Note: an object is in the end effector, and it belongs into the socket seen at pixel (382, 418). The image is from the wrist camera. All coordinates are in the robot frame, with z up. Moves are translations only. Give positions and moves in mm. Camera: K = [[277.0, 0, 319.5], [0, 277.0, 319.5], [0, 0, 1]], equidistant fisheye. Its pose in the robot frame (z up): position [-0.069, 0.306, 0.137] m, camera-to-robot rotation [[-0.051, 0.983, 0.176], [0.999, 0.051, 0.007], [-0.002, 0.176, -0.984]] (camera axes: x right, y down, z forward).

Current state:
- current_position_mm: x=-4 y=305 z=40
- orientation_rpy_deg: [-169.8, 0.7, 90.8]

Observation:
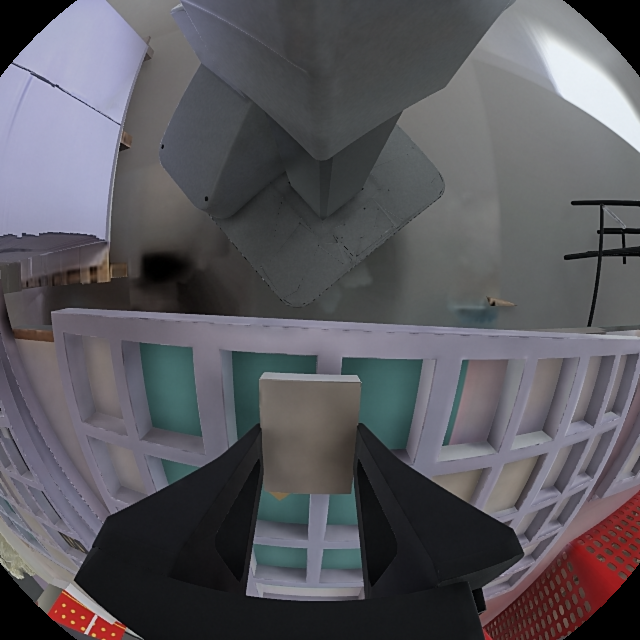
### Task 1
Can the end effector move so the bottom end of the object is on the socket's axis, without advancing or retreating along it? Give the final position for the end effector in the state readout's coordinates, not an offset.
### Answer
x=-9 y=337 z=40
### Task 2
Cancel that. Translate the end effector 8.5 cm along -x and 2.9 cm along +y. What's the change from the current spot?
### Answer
x=-85 y=29 z=0
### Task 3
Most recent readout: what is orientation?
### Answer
[-169.8, 0.7, 90.8]
